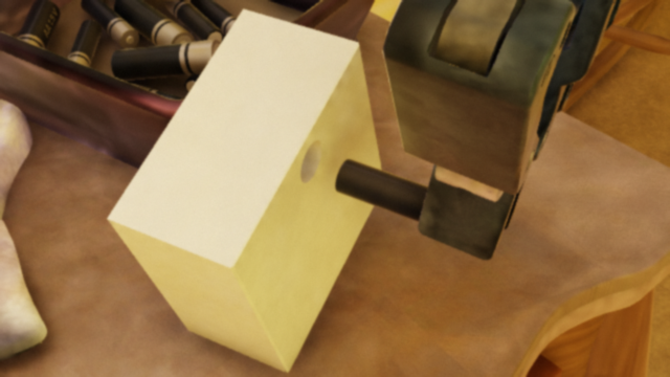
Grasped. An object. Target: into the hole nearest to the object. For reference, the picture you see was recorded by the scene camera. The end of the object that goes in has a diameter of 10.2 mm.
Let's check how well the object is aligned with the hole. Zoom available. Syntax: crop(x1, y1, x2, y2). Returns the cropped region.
crop(290, 90, 470, 270)
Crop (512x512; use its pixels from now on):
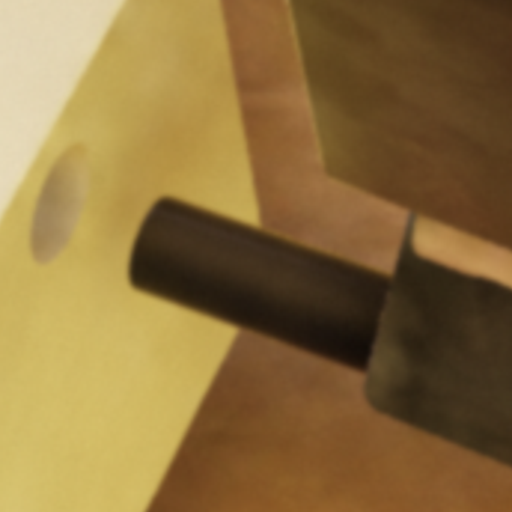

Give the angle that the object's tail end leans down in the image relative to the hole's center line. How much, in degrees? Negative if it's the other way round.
+1

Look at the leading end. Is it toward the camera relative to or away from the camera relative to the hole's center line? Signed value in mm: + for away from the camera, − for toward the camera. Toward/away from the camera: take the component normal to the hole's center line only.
+6
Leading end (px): (147, 241)
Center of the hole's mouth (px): (60, 204)
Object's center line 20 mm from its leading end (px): (331, 307)
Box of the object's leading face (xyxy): [125, 193, 168, 288]
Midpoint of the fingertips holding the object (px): (501, 384)
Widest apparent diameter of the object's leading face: 102 px
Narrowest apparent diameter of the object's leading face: 29 px
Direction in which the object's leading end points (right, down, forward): [-0.90, -0.33, 0.29]
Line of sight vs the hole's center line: 69°
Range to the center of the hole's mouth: 26.1 cm
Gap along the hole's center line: 8 mm
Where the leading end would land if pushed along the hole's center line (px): (78, 217)
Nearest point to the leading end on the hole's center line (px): (130, 228)
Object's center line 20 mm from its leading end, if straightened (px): (330, 304)
